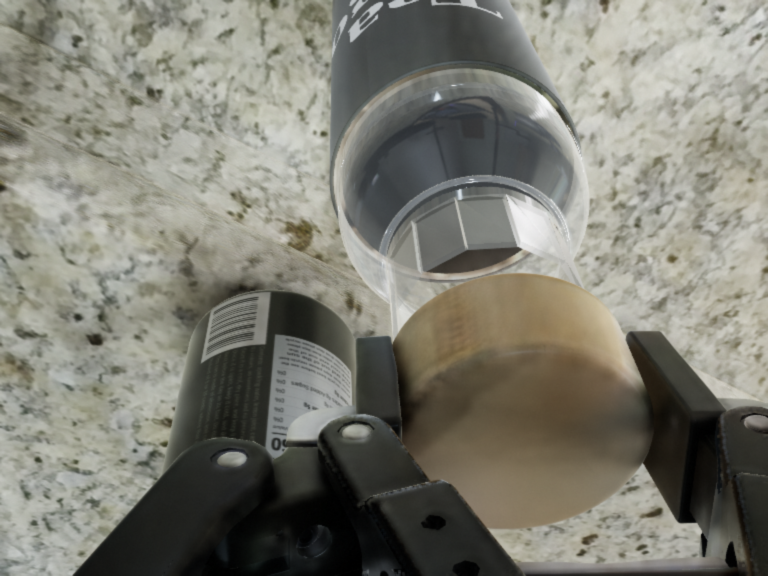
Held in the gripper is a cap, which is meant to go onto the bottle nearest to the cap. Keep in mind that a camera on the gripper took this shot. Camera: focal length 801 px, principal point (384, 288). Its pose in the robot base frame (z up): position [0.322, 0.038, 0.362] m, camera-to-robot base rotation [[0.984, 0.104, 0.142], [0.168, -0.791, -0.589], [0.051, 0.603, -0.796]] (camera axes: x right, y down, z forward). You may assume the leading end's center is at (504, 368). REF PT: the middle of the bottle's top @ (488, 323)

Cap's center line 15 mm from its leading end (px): (515, 419)
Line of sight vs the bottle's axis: 41.0°
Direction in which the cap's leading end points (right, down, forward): [-0.03, -0.59, 0.81]
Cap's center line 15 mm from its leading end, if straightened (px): (517, 420)
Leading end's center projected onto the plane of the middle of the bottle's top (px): (494, 329)

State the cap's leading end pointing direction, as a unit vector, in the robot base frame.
[0.03, -0.02, -1.00]

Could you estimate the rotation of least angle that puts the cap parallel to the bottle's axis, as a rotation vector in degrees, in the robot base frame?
[1, 2, 0]

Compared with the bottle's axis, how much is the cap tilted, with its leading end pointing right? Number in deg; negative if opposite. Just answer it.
1.0

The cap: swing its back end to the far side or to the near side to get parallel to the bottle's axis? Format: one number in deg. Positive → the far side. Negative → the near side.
1.5

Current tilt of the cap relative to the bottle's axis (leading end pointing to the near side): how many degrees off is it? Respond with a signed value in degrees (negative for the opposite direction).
-1.5

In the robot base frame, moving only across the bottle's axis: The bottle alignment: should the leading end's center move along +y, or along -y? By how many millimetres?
+y, 1.5 mm

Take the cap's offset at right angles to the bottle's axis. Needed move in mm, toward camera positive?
2.1 mm

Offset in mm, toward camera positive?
-2.1 mm
